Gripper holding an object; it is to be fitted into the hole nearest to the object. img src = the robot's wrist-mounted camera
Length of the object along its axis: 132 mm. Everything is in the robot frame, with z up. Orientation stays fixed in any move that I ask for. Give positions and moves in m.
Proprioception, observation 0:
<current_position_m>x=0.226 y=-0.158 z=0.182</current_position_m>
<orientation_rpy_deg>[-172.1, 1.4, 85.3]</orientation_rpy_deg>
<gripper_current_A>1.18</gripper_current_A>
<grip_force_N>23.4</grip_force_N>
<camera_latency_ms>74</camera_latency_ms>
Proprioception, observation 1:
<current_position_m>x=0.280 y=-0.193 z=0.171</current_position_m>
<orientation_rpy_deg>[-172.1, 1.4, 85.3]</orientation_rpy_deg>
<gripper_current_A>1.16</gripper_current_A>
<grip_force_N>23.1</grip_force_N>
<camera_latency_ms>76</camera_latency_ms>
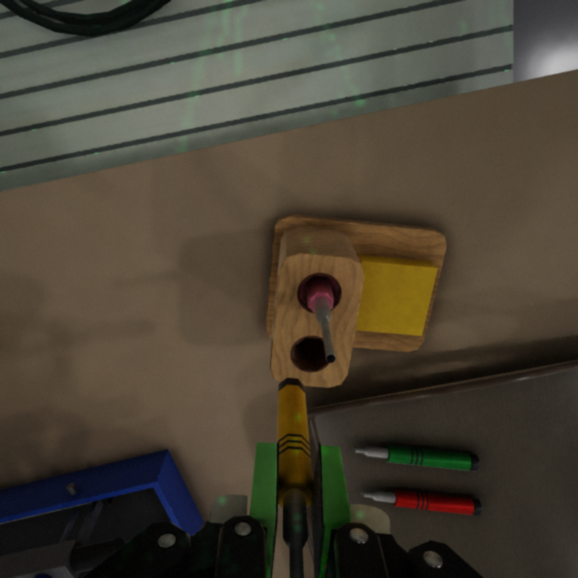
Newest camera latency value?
76 ms
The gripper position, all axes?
x=0.280 y=-0.193 z=0.171
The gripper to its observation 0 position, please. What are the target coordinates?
x=0.226 y=-0.158 z=0.182
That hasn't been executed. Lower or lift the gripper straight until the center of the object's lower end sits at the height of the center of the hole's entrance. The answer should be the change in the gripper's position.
x=0.000 y=0.000 z=-0.033
